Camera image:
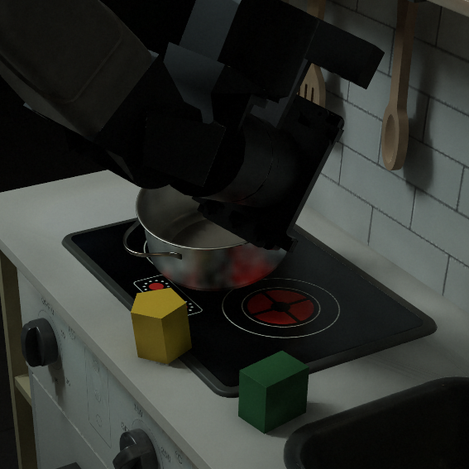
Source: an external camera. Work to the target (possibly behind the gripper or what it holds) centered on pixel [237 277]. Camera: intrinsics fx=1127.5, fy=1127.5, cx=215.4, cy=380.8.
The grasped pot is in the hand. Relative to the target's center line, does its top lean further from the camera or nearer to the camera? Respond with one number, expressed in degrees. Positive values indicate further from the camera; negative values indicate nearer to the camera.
-12

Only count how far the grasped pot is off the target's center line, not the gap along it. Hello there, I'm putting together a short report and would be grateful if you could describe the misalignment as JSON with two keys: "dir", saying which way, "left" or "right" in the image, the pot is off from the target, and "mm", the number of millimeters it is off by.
{"dir": "left", "mm": 14.6}

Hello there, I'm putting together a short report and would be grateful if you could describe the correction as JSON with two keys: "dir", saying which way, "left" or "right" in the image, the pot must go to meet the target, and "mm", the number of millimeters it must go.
{"dir": "right", "mm": 14.6}

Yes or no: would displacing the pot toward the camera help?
Yes

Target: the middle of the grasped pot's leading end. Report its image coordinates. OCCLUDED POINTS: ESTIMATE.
(219, 250)

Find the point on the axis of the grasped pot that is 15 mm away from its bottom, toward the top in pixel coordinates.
(218, 235)

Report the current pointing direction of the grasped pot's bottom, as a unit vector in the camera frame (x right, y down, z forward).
[0.09, 0.69, 0.72]

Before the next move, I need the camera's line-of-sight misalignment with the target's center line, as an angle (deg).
61

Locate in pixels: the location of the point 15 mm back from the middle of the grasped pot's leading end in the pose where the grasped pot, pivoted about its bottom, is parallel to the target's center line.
(220, 233)

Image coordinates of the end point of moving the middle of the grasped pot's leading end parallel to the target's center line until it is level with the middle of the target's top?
(219, 273)
